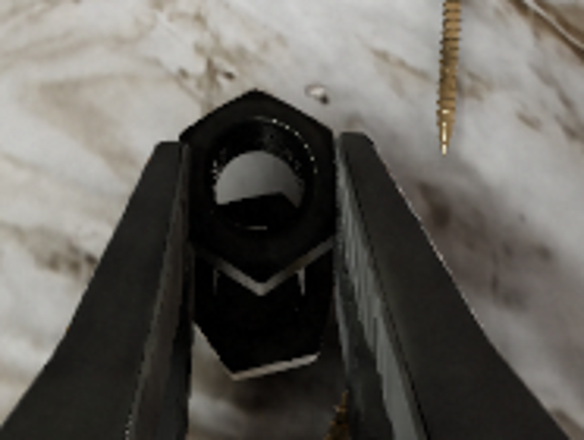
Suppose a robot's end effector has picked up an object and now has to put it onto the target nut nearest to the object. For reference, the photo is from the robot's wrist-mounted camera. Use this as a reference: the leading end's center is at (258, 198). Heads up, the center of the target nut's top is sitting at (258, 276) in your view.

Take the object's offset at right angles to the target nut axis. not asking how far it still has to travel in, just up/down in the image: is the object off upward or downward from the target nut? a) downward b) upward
b

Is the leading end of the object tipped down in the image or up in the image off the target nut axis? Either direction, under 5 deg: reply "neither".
neither

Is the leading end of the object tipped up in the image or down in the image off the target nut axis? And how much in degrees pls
1.9 deg up

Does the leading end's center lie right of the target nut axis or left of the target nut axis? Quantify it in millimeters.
0.3 mm right
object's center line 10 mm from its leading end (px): (257, 180)

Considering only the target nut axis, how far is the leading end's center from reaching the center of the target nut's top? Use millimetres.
Unclear from nearly end-on: about 0 to 9 mm. A side view would settle it.
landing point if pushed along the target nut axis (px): (258, 208)
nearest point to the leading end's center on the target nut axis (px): (258, 269)
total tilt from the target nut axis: 2.0 deg
